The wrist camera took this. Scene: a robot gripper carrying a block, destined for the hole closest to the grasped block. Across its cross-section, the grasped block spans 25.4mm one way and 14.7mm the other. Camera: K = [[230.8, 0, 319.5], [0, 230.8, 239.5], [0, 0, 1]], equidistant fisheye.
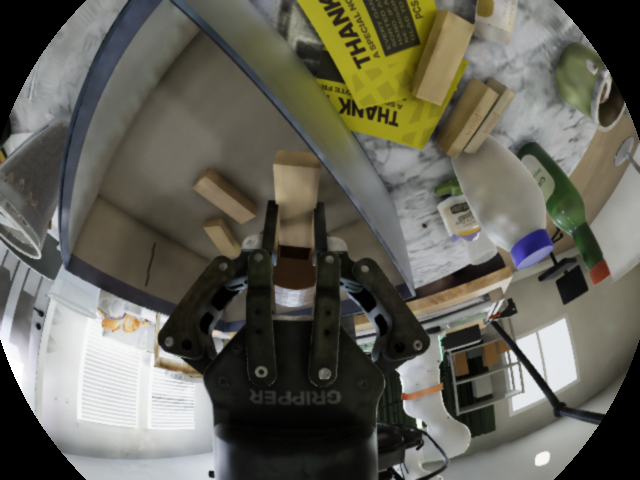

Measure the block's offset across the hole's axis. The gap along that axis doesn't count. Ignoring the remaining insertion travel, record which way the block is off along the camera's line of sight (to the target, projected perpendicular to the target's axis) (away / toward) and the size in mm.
Away, 3.2 mm
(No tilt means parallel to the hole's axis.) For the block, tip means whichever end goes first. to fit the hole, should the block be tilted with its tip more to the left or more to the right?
left
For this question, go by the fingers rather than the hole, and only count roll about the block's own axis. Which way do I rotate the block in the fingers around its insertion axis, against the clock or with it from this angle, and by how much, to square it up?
Against the clock, 5°
